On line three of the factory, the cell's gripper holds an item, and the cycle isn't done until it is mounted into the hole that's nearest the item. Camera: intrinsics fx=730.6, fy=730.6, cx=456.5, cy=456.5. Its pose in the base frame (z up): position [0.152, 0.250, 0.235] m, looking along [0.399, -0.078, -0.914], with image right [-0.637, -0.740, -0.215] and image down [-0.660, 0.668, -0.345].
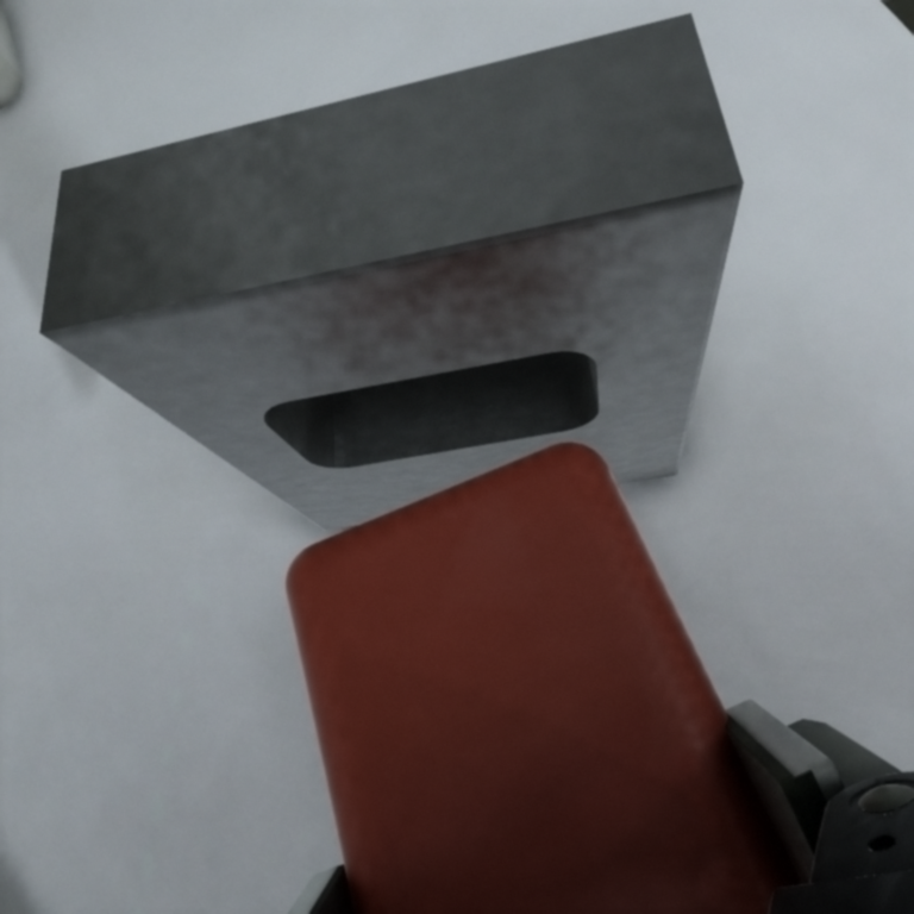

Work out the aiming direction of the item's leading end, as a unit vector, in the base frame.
[0.93, -0.36, -0.07]
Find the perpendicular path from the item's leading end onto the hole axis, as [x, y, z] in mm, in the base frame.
[-0.1, -0.1, -0.1]
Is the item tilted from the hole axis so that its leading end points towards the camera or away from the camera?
away
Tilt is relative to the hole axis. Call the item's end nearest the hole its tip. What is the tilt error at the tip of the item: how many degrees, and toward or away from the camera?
7° away from the camera
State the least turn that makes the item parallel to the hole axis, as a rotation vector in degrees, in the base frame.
[-2, -3, -14]
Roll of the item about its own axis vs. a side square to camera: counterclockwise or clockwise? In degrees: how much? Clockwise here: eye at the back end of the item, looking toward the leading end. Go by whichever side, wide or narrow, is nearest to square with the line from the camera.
8° counterclockwise
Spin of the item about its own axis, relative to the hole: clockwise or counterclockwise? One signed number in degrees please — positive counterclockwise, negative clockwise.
+1
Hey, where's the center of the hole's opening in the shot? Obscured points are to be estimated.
(438, 417)
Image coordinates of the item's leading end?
(446, 514)
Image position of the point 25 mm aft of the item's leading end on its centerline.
(486, 630)
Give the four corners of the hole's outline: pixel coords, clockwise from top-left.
(248, 408), (595, 344), (600, 425), (320, 472)
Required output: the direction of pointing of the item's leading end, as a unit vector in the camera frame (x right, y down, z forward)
[-0.31, -0.83, 0.46]
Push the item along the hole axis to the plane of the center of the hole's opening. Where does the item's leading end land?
(437, 417)
